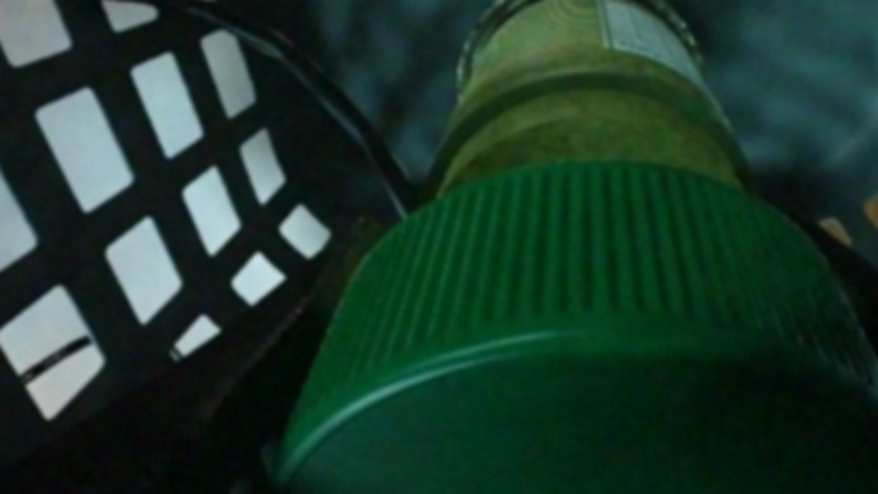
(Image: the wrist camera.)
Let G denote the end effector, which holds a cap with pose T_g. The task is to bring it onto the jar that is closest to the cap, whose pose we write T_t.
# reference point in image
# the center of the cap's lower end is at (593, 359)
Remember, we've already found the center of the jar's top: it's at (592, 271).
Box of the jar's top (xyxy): [420, 117, 763, 398]
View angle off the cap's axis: 56°
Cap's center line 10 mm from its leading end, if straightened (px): (594, 438)
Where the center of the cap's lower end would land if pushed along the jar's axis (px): (590, 249)
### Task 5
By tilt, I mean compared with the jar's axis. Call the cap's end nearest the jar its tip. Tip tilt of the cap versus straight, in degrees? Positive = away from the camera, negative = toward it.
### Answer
-6°
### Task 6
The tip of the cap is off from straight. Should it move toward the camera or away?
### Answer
away
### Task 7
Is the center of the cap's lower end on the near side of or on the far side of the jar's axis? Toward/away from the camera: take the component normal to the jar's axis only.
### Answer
Near side
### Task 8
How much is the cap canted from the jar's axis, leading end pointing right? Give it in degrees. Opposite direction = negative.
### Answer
0
